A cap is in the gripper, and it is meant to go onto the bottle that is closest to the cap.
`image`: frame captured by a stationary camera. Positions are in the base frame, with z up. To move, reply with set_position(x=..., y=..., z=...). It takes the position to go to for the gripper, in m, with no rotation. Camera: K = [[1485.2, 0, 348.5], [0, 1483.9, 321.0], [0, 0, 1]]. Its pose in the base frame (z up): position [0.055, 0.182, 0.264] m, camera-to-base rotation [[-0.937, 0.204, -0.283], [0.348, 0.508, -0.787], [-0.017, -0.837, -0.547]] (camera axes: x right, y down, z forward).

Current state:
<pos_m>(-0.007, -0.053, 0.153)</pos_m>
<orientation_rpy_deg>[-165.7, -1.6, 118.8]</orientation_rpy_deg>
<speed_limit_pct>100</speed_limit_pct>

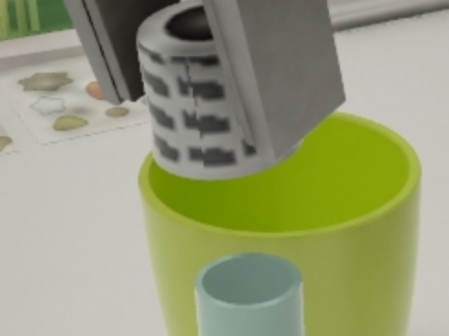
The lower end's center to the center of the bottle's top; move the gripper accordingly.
set_position(x=-0.007, y=-0.047, z=0.127)

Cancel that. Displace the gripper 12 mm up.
set_position(x=-0.007, y=-0.053, z=0.165)
